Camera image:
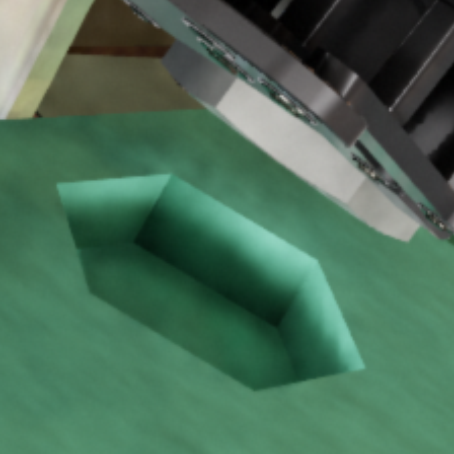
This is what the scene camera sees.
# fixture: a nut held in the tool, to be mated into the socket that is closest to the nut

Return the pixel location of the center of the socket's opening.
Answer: [210, 275]
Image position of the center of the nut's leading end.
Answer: [279, 157]
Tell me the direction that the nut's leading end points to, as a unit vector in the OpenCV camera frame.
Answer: [-0.59, 0.81, 0.00]
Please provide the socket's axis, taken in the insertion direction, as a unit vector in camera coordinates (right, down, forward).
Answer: [-0.46, 0.81, 0.37]
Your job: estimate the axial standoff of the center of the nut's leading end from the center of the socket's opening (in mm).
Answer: 12 mm
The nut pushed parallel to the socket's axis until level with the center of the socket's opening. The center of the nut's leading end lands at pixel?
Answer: [235, 232]
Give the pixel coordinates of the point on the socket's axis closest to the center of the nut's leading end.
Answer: [256, 197]
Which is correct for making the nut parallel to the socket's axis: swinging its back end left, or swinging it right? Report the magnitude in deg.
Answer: left, 6 deg
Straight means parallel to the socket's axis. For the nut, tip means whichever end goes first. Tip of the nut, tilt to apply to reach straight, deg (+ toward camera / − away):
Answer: -22°
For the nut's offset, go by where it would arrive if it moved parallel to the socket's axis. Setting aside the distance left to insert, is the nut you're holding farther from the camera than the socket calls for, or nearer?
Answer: Farther
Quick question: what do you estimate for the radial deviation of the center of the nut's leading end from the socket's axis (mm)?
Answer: 13 mm
